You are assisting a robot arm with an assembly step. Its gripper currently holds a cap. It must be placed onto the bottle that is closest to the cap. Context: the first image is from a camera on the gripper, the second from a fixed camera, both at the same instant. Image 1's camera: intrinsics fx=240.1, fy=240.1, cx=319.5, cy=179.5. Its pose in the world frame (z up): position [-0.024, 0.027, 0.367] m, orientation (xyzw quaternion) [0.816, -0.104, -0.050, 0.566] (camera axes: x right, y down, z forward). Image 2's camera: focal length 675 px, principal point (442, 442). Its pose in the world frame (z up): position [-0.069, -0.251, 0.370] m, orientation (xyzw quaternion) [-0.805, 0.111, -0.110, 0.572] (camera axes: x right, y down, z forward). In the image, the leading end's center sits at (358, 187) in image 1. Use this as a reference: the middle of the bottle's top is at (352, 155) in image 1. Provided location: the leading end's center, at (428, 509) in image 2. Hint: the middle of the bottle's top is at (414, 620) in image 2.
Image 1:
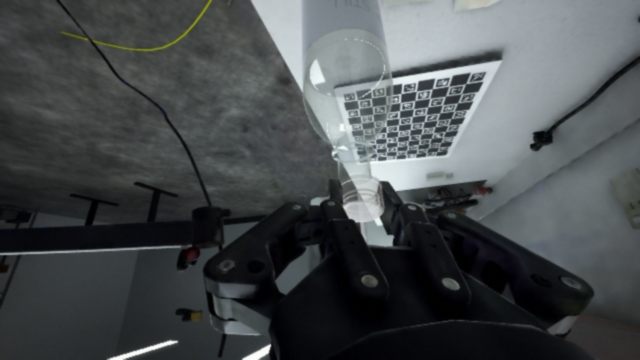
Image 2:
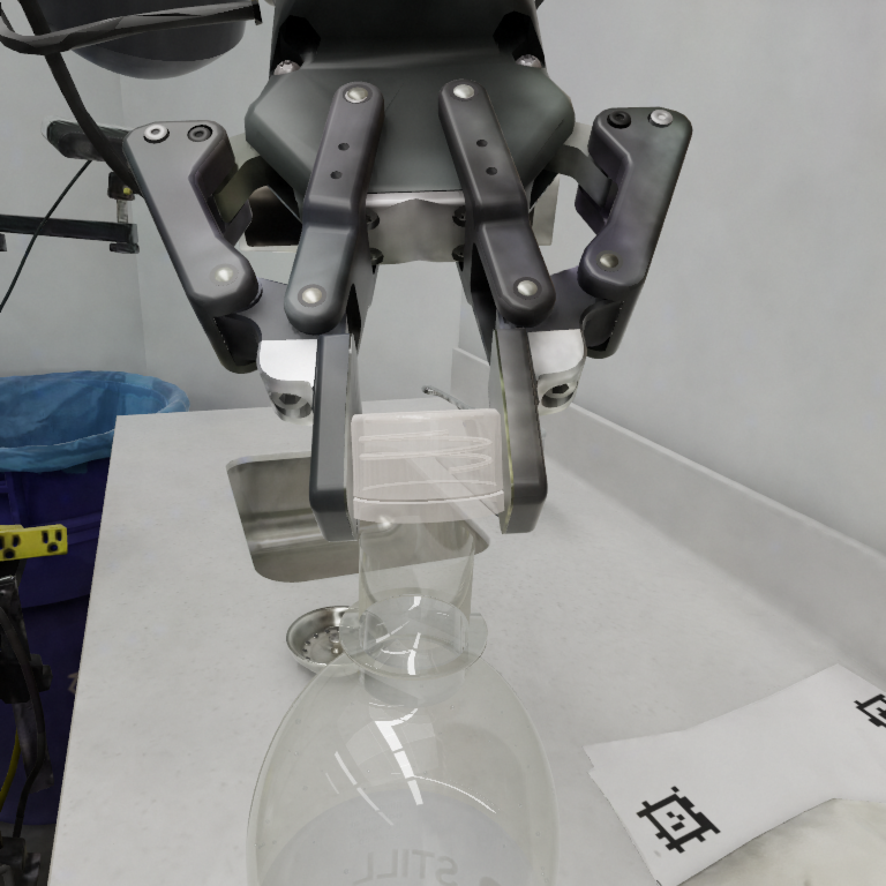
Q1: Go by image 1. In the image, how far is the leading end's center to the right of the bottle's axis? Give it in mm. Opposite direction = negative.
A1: +2.1

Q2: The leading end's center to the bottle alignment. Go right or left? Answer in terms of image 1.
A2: left

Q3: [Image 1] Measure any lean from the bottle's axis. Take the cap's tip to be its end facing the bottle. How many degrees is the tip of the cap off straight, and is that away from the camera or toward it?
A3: 17°, away from the camera

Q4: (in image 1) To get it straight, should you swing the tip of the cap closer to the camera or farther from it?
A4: closer
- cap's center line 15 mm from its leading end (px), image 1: (360, 206)
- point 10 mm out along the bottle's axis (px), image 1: (354, 168)
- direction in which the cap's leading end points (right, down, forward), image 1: [0.03, -0.80, 0.60]
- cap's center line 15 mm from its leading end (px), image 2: (425, 434)
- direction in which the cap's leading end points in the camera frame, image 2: [0.04, 1.00, 0.05]
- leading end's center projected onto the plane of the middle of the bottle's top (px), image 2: (423, 618)
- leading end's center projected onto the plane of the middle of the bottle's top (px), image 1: (355, 155)

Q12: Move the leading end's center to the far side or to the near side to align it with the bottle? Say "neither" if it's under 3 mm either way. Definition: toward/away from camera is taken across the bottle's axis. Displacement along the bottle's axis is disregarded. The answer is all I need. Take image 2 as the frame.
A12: neither

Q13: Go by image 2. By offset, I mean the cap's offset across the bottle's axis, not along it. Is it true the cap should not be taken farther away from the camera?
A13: Yes

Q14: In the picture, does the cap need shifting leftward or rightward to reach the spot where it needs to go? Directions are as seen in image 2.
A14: It needs shifting leftward.

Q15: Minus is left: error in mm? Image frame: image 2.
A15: 2.0 mm
